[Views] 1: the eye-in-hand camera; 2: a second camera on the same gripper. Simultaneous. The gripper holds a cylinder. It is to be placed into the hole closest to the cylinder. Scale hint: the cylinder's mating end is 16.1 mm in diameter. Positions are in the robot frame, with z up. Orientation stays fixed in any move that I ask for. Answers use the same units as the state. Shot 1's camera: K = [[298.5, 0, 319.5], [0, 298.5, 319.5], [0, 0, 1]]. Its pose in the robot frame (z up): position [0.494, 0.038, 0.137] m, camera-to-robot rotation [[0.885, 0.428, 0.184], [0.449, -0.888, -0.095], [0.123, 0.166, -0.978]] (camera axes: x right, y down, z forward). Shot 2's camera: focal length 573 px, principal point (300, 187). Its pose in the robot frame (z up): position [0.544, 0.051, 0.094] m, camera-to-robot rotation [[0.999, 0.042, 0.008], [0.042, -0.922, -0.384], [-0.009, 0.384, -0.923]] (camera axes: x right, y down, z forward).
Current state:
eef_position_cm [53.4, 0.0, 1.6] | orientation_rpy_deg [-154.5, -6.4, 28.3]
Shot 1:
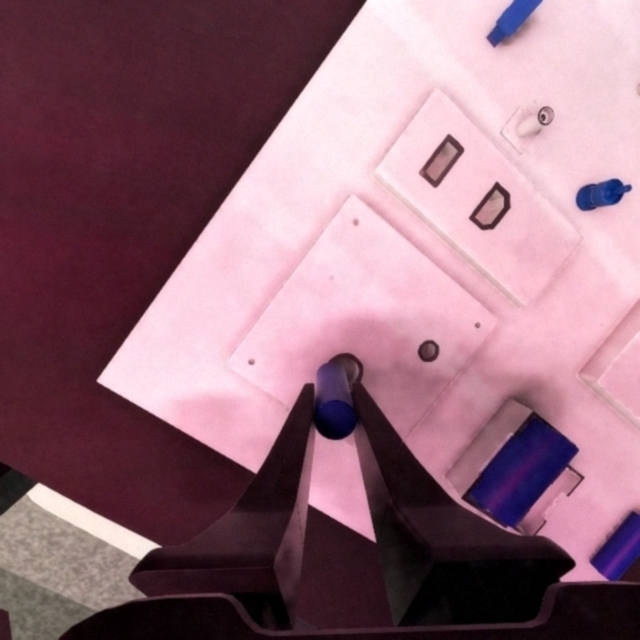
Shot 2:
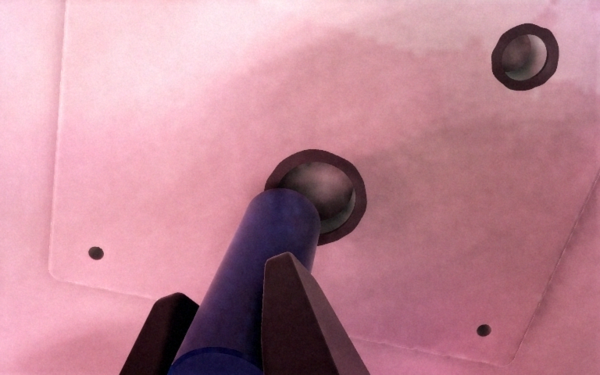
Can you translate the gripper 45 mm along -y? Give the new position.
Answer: [53.4, -4.5, 1.6]
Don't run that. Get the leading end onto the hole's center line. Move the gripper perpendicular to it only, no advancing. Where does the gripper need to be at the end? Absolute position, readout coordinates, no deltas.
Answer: [54.1, 0.4, 1.6]
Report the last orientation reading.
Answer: [-154.5, -6.4, 28.3]
